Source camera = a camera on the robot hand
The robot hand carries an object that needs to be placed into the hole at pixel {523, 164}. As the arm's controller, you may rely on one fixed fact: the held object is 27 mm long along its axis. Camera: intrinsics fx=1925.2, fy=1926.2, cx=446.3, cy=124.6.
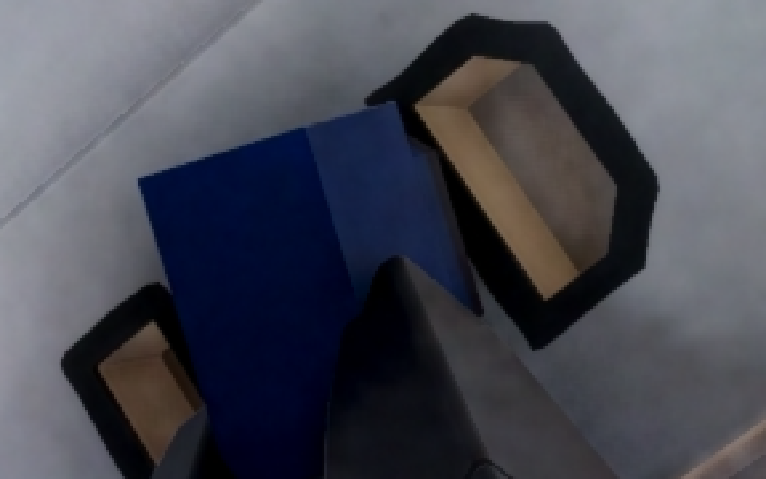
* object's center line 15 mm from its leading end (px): (337, 281)
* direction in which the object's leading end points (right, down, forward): [0.32, -0.10, 0.94]
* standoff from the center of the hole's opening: 3.5 mm
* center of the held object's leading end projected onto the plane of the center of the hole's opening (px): (430, 243)
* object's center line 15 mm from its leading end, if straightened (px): (321, 255)

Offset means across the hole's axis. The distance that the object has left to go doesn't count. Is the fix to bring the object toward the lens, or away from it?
Toward the lens, 8.0 mm.

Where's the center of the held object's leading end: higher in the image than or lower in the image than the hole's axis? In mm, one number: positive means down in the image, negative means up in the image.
+5.5

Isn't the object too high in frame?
No

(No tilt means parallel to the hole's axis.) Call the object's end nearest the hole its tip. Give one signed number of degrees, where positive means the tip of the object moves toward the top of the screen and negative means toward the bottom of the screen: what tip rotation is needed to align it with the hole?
-7

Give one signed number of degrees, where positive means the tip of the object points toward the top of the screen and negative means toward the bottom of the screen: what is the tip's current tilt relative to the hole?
7

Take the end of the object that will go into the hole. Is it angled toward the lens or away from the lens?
Away from the lens

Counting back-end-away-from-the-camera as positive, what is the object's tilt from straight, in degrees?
-4 degrees
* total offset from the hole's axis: 9.7 mm
